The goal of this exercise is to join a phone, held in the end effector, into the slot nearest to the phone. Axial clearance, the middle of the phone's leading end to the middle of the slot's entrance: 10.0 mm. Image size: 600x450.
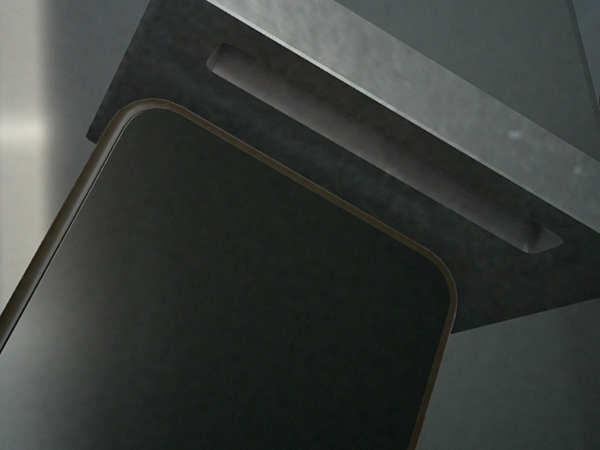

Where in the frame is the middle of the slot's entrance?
[387, 154]
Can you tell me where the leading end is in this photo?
[302, 184]
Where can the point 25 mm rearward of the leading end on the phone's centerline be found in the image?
[255, 296]
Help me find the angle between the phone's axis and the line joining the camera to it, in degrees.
63
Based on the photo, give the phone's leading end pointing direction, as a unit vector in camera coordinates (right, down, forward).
[0.38, -0.82, 0.42]
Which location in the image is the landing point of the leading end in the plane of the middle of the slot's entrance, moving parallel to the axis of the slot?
[319, 144]
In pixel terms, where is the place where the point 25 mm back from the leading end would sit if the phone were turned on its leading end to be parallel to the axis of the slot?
[256, 296]
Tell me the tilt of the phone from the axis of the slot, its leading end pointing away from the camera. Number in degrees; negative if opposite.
0
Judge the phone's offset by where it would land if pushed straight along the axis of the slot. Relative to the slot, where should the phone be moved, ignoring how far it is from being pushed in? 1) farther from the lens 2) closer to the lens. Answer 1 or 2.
2
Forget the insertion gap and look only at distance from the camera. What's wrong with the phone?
Too far from the camera.
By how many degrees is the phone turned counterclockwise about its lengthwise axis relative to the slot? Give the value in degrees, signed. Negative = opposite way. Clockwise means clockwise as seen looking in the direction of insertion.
-1
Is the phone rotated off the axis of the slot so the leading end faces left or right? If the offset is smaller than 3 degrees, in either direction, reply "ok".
ok
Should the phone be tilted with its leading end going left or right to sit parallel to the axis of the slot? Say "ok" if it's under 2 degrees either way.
ok
